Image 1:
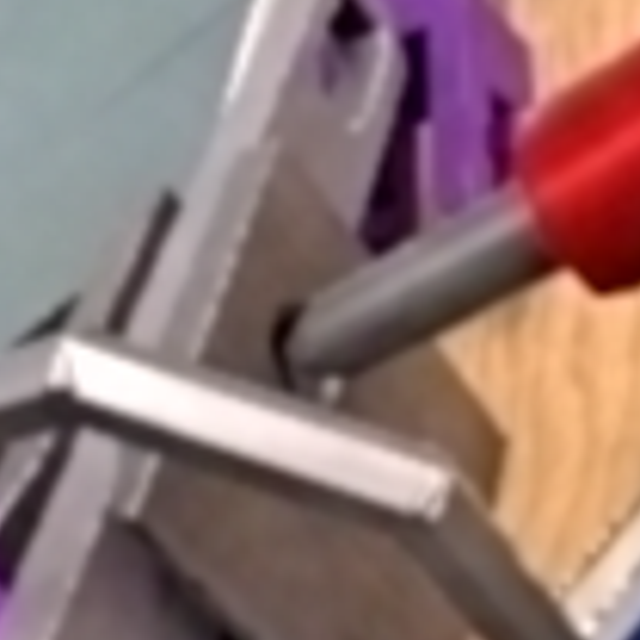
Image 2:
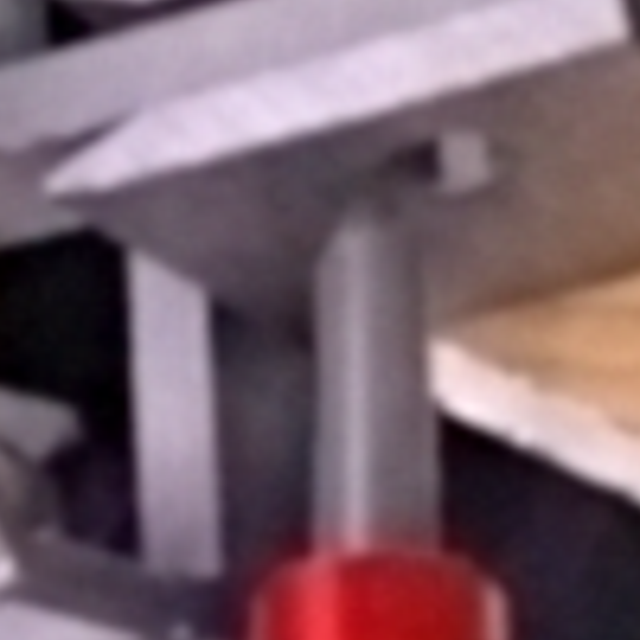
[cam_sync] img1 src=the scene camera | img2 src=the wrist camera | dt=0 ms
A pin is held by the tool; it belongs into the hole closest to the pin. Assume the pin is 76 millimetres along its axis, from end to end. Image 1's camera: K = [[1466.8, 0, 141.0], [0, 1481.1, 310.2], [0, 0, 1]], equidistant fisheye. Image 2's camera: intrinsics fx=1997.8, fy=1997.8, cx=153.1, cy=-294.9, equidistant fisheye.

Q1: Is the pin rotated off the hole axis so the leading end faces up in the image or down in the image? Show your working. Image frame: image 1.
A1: Leading end at [302, 358]
30 mm back along its center line: [547, 222]
If it were straight, that would be at [588, 277]
The difference has a component of 62.9 px up in the image
At about 12.18 px/mm, that's 62.9 / 12.18 = 5.2 mm
Its back end leans asin(5.2 / 30) = 10° that way, so its leading end points down in the image
=> down

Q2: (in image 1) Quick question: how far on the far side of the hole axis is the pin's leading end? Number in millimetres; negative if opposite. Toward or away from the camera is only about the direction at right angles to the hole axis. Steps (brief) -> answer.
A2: Image 1: leading end at [302, 358], hole at [305, 357]
Image 2: leading end at [373, 209], hole at [447, 163]
Let g be the gap along the axis, d the offset away from image 1's camera, and s the offset downward in image 1
s ≈ 0.0 mm
In image 1 it looks -0.2 mm out along the axis: 0.84 g + 0.55 d = -0.2
In image 2 it looks -6.3 mm across the axis (right is positive): 0.94 d - 0.35 s = -6.3
Solving: g = 4.2 mm, d = -6.7 mm
=> -6.7

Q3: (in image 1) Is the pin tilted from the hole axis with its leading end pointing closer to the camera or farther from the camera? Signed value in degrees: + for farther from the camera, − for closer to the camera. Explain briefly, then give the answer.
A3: If it were straight, the pin would be seen about 57° from end-on
It's seen about 50° from end-on
Its back end leans 57 - 50 = 7° closer to the camera, so its leading end points farther from the camera
=> +7
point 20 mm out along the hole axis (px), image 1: [478, 308]
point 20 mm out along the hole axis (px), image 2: [474, 396]
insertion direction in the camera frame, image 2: [-0.04, -0.80, 0.60]
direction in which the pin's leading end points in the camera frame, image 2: [0.05, -0.67, 0.74]
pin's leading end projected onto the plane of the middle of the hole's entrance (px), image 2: [368, 162]
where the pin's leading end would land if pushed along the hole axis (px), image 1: [268, 367]
